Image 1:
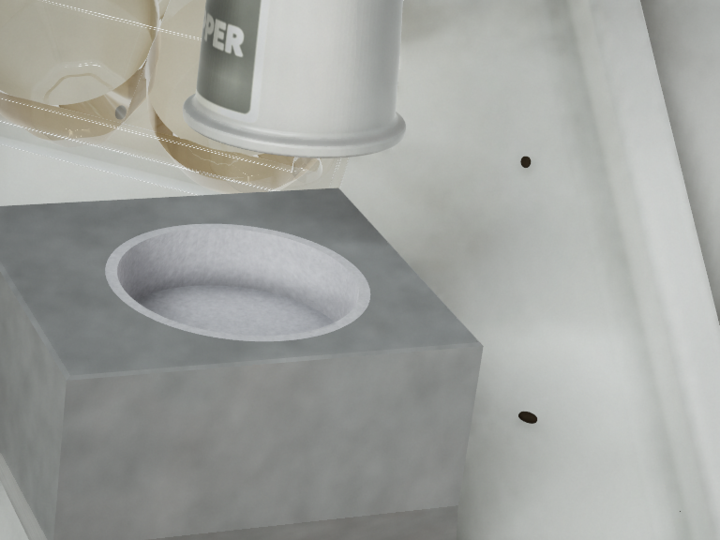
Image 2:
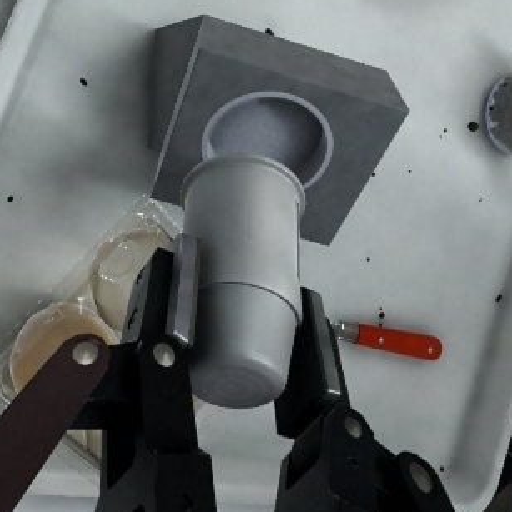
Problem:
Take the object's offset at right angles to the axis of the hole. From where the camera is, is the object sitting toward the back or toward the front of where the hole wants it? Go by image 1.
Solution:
back

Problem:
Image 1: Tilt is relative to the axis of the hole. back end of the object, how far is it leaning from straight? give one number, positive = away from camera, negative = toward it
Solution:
+6.0°

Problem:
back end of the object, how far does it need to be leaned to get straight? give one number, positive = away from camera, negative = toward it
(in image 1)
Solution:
-6.0°

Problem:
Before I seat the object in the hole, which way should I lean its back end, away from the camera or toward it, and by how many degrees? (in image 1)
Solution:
Toward the camera, by 6.0 degrees.

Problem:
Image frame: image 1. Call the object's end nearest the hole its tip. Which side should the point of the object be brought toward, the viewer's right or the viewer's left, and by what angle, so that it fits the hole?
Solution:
The viewer's left, 1.5°

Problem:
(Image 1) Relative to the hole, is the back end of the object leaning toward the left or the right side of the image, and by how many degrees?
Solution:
Toward the left side, 1.5 degrees

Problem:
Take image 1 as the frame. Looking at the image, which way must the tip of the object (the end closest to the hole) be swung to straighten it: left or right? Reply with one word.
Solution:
left

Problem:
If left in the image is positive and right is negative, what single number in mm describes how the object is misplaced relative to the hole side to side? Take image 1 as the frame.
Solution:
-8 mm
